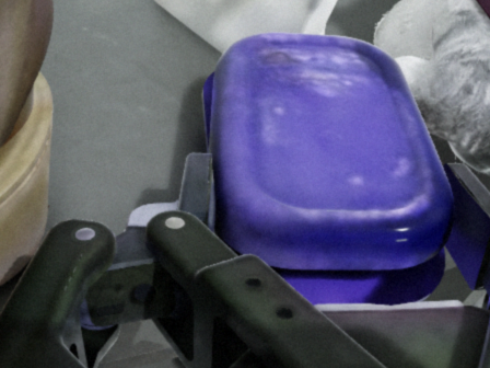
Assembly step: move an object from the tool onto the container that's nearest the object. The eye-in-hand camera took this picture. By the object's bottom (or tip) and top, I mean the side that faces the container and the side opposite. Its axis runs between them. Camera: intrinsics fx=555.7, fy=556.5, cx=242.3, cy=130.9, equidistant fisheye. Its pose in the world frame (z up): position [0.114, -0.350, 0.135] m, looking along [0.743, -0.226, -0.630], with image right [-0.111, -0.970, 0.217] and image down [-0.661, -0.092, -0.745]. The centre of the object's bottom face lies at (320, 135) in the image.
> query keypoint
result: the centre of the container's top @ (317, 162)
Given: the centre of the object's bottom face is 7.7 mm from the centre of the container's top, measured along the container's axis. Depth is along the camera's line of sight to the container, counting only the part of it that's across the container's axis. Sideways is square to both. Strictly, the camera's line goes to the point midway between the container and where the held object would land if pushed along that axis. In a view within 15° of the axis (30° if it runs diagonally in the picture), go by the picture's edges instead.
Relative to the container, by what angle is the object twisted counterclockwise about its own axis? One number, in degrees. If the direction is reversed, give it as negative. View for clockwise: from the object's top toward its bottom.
-6

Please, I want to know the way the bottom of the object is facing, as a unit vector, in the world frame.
[-0.05, -0.16, -0.99]

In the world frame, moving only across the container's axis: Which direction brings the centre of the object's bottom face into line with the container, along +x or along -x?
-x

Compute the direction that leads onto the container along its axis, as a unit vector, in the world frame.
[0.00, 0.00, -1.00]

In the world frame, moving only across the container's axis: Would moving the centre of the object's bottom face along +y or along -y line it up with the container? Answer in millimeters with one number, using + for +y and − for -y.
-0.1

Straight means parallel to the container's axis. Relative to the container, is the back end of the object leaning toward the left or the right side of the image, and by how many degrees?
Toward the left side, 9 degrees

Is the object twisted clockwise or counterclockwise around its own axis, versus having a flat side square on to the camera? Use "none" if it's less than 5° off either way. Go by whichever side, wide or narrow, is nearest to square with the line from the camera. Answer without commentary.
Counterclockwise

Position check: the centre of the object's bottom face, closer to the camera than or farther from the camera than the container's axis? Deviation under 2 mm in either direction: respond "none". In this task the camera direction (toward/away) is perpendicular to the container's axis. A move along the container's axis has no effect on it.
Farther

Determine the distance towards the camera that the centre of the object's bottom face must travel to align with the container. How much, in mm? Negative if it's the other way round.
4.1
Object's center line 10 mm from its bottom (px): (325, 111)
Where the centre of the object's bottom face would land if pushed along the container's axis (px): (313, 152)
